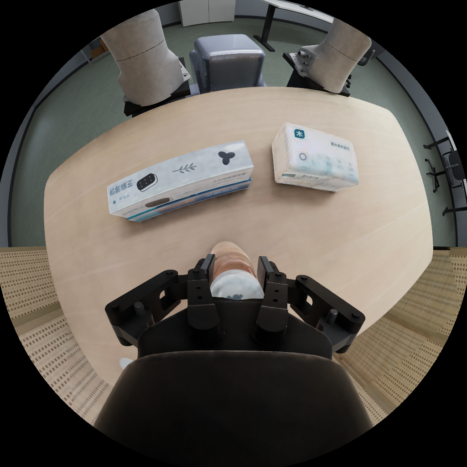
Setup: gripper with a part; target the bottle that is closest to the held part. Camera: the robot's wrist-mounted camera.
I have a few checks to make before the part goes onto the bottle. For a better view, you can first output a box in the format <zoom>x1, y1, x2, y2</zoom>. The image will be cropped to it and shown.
<zoom>190, 230, 300, 340</zoom>
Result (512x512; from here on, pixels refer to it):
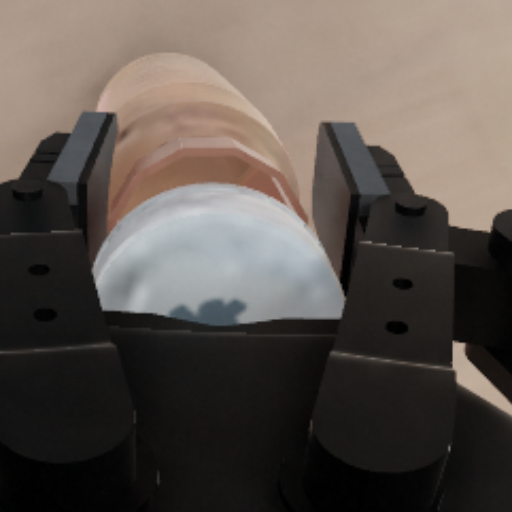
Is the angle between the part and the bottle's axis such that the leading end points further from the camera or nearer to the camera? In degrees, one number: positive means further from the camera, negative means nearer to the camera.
2
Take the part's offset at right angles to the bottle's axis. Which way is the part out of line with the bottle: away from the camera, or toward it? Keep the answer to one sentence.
It is out of line away from the camera.
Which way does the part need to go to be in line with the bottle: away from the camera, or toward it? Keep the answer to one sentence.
It needs to go toward the camera.
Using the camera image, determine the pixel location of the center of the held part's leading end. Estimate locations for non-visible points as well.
(211, 300)
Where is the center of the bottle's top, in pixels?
(208, 245)
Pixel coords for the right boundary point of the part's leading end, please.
(331, 274)
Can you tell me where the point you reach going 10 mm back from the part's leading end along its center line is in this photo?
(213, 320)
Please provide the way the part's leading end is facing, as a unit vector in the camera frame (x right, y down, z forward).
[-0.01, 0.05, 1.00]
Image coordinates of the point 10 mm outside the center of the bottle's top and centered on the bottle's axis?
(213, 262)
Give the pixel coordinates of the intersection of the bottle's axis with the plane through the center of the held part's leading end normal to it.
(210, 252)
